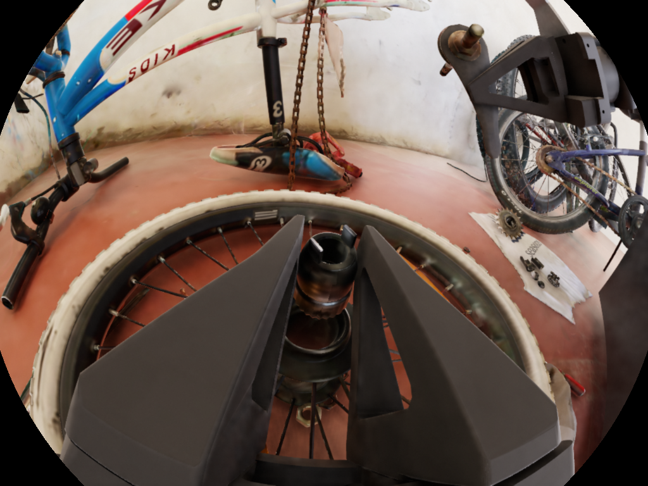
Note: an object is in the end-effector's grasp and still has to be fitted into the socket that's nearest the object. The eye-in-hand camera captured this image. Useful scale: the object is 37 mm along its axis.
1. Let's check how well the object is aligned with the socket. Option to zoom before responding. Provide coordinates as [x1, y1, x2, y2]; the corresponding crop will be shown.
[190, 140, 390, 340]
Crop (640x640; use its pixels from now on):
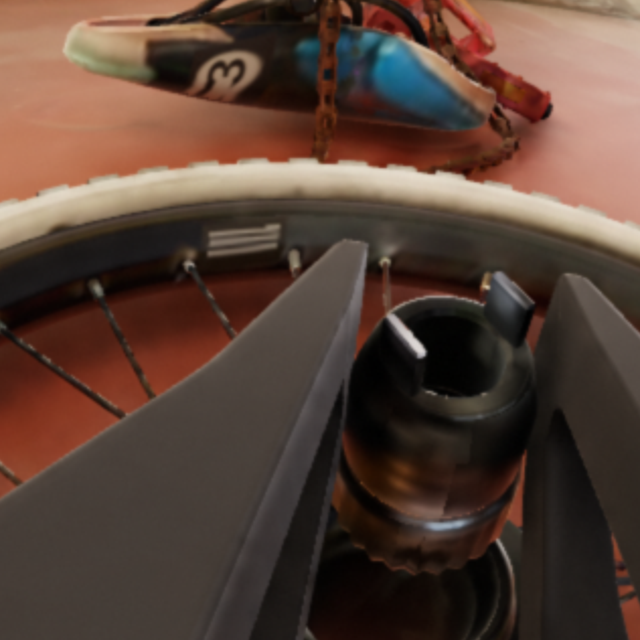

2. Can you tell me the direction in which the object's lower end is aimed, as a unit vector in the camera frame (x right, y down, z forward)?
[-0.13, 0.69, 0.72]

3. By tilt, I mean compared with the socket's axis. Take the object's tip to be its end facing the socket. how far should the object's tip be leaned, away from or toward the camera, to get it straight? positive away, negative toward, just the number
-10°

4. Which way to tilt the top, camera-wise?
Away from the camera.

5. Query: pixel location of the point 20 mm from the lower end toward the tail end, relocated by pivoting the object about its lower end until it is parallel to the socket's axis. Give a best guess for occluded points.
(441,393)

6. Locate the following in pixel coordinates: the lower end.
(418,503)

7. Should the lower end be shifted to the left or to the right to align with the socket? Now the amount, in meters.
0.0017 m left

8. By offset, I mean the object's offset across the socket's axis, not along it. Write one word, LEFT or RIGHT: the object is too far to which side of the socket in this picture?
RIGHT

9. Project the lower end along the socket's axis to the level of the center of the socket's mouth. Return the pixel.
(402,573)

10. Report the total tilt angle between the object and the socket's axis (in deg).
10
